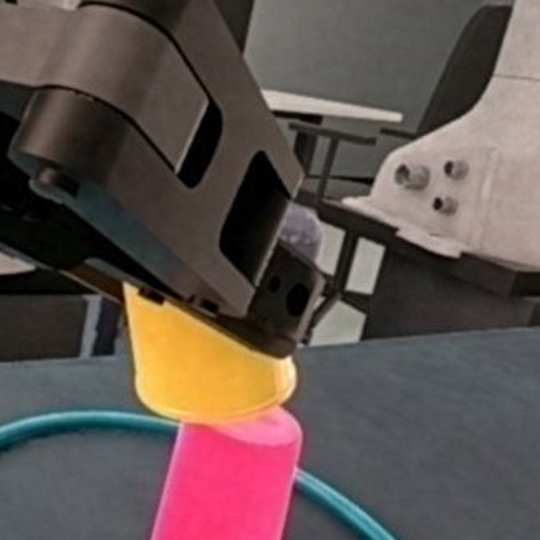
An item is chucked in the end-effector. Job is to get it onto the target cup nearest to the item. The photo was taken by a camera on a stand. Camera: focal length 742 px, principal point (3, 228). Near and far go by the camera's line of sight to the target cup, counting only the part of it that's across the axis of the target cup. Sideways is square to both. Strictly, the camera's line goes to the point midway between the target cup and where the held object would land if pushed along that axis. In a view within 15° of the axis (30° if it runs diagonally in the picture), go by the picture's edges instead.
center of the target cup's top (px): (244, 412)
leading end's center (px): (213, 380)
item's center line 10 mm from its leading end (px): (208, 343)
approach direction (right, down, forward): [-0.13, 0.96, 0.26]
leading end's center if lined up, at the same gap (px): (252, 377)
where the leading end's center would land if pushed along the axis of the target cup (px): (205, 415)
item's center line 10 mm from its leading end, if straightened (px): (222, 342)

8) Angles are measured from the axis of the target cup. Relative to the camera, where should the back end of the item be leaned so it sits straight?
Away from the camera

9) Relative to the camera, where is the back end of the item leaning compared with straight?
Toward the camera

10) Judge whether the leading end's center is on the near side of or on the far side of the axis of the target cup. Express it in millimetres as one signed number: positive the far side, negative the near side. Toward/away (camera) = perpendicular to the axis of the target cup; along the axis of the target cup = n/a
-8.0

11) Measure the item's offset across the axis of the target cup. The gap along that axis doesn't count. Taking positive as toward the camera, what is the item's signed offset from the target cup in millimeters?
+8.0 mm

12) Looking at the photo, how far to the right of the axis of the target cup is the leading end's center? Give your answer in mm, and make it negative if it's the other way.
-8.7

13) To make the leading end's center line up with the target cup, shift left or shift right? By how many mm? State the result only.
right, 8.7 mm
